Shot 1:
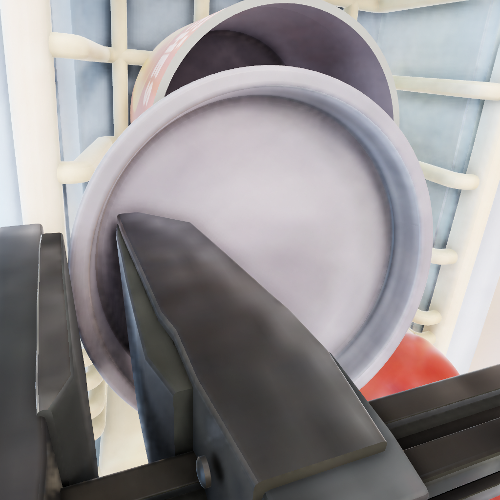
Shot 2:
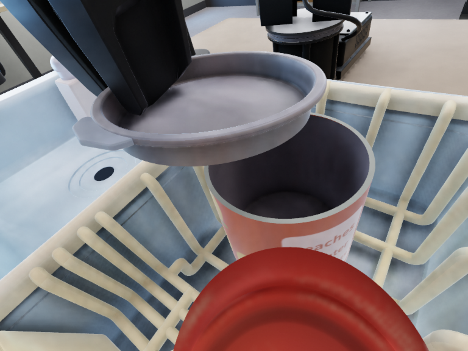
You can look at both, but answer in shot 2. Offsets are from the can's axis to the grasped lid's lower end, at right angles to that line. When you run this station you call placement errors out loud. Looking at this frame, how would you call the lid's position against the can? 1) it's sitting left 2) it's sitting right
1
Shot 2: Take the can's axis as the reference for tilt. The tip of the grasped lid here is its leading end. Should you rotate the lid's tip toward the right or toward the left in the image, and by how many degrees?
Toward the right, 3.9°
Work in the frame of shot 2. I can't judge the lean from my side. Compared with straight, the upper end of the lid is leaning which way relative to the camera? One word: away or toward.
away
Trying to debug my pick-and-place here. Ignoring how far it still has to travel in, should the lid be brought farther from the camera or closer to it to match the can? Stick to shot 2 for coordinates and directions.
Farther
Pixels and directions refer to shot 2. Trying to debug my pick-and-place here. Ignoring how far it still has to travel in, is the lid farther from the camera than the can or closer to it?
Closer
